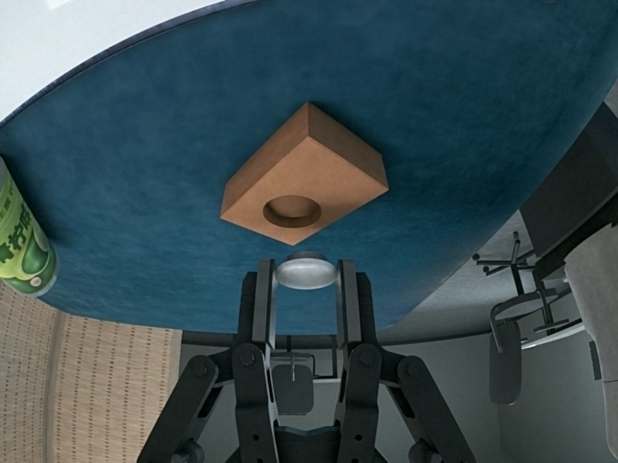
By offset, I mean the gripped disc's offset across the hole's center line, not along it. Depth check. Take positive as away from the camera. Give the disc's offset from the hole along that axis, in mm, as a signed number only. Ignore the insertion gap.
+1.9
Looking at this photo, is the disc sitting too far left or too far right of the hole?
It's sitting too far right.
